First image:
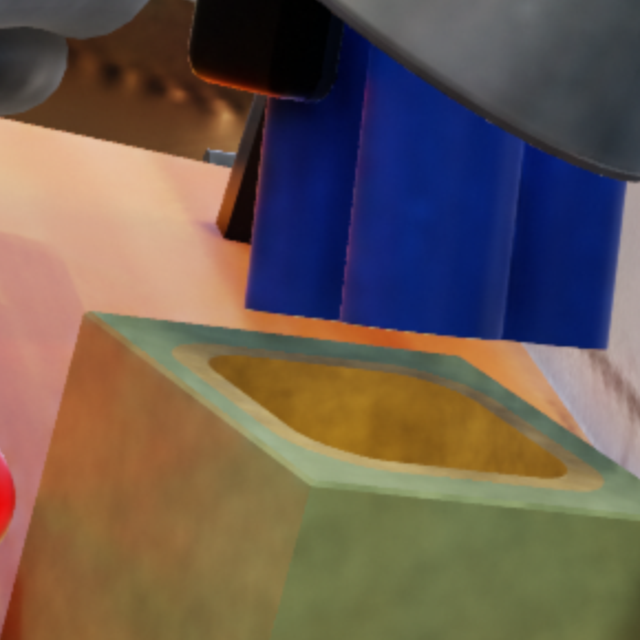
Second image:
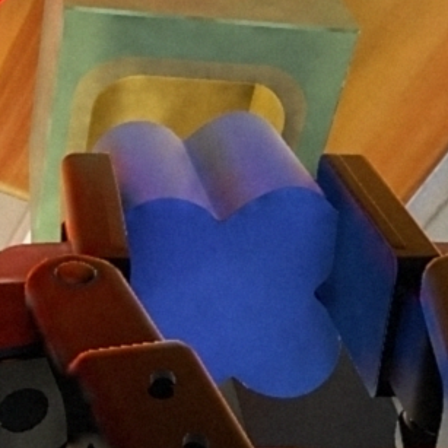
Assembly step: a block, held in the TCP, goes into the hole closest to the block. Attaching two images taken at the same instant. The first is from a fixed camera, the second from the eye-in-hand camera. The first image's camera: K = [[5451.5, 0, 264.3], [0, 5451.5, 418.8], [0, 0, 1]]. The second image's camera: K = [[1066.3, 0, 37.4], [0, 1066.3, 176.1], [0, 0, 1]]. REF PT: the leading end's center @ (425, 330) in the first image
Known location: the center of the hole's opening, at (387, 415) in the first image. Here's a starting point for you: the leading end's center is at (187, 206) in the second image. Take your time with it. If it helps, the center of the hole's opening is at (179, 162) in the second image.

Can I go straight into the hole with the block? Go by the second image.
Not yet. Tilt the block's back end 4° to the left and 14° further from the camera, pivoting on its leading end. Roll it 10° clockwise, as seen from its back end. Shift the block 2 mm nearer to the camera. Then slide it straight in.

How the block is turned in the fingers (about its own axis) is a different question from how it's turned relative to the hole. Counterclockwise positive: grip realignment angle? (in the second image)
-5°
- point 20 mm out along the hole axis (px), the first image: (431, 256)
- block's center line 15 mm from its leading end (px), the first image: (439, 203)
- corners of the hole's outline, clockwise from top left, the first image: (183, 348), (443, 379), (595, 484), (326, 454)
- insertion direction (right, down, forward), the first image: [-0.25, 0.94, 0.25]
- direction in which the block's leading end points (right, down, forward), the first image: [-0.11, 0.99, 0.04]
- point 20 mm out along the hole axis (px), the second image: (193, 224)
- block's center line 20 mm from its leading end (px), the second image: (205, 249)
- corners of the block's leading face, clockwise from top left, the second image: (87, 122), (282, 107), (281, 285), (98, 299)
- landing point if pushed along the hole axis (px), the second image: (179, 171)
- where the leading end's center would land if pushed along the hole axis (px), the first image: (400, 422)

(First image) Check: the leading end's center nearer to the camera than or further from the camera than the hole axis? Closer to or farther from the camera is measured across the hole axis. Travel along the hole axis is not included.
nearer

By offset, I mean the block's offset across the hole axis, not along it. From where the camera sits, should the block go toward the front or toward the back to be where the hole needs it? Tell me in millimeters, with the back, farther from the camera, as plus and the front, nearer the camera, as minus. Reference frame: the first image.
+2 mm

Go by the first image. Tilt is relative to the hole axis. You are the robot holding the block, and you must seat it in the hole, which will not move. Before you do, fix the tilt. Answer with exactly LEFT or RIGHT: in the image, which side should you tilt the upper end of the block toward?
RIGHT

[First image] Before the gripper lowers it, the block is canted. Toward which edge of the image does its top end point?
Left
